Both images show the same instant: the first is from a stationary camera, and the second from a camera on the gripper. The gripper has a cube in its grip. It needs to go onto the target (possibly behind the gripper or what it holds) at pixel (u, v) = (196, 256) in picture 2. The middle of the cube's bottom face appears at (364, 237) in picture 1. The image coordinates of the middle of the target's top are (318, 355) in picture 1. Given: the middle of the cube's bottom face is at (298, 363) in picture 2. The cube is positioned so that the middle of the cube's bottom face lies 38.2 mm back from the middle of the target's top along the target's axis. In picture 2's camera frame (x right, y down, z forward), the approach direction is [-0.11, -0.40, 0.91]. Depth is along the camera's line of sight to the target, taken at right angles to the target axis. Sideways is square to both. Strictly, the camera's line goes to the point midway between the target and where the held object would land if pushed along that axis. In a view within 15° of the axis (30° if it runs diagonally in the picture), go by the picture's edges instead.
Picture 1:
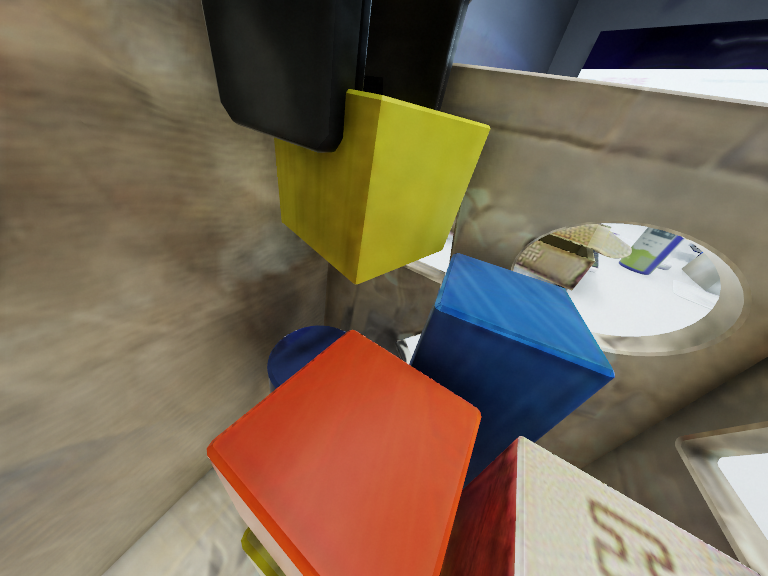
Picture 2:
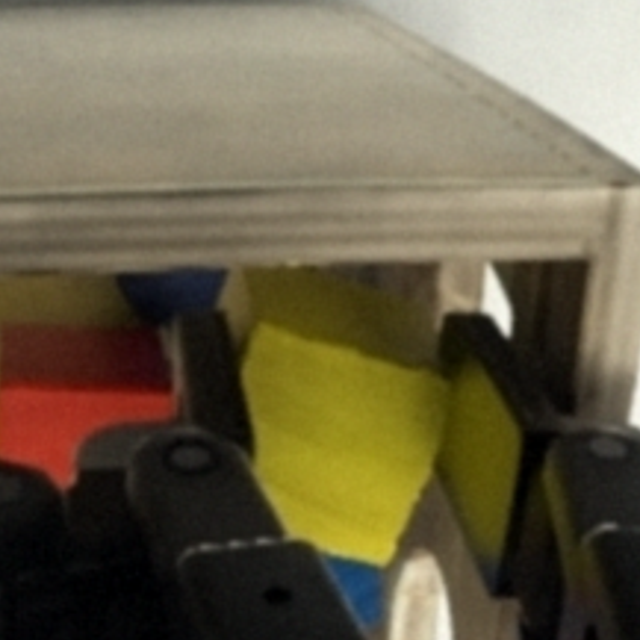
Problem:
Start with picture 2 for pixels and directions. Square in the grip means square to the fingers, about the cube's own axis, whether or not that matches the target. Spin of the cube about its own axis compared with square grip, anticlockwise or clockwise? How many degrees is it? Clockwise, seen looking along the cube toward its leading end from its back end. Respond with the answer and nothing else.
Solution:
Clockwise, 17°

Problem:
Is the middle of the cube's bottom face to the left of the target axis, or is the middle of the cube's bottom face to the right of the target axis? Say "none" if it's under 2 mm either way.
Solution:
Right

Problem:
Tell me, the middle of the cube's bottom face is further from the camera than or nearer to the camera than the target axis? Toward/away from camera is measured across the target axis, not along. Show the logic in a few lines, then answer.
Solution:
Picture 2: leading end at (298, 363), target at (196, 256)
Picture 1: leading end at (364, 237), target at (318, 355)
Let g be the gap along the axis, d the offset away from picture 2's camera, and s the offset to the right in picture 2
s ≈ 7.7 mm
In picture 2 it looks 20.3 mm out along the axis: 0.35 g + 0.94 d - 0.05 s = 20.3
In picture 1 it looks 28.5 mm out along the axis: 0.63 g - 0.18 d + 0.75 s = 28.5
Solving: g = 38.3 mm, d = 7.8 mm
Answer: Further
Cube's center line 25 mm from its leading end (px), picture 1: (382, 116)
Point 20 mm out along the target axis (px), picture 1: (321, 306)
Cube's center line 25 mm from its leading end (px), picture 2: (323, 443)
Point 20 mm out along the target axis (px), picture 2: (212, 297)
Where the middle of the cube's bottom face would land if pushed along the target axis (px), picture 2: (253, 275)
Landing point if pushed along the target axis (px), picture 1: (348, 342)
